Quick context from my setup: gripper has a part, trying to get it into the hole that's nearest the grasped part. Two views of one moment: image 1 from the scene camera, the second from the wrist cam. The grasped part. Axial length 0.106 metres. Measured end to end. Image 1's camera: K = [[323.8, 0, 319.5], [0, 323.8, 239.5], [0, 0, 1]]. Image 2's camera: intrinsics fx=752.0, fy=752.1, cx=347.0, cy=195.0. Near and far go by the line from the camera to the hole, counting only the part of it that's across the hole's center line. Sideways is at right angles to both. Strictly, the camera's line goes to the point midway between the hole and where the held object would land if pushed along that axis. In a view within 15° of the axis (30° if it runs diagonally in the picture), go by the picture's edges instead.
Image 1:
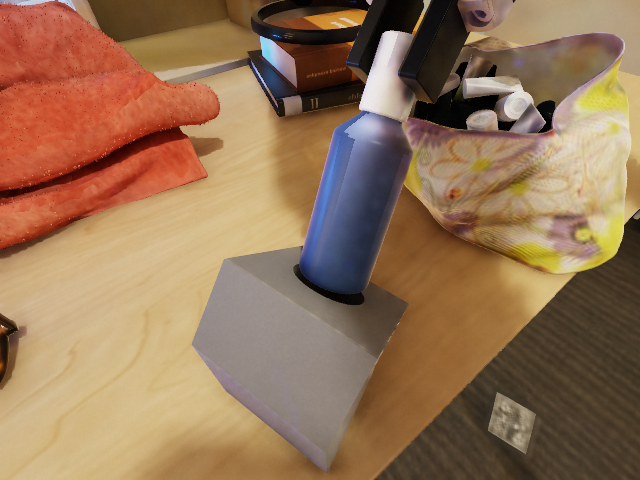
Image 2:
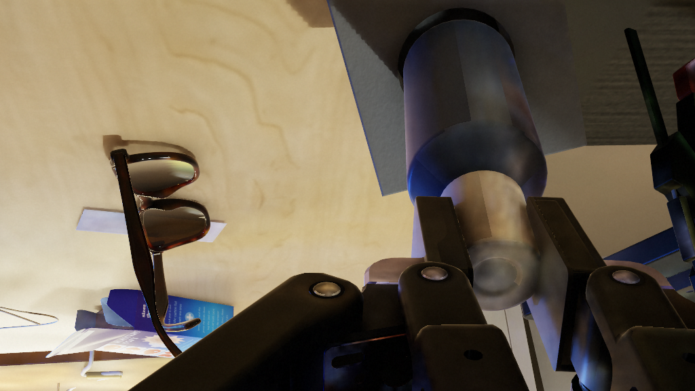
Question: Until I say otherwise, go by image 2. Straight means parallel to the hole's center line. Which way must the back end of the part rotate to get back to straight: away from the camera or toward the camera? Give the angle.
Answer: Toward the camera, 8°
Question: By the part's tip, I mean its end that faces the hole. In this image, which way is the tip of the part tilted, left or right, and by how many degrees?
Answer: Right, 6 degrees
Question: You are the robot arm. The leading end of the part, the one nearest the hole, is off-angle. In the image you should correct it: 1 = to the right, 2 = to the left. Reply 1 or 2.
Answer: 2
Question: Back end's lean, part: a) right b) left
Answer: b
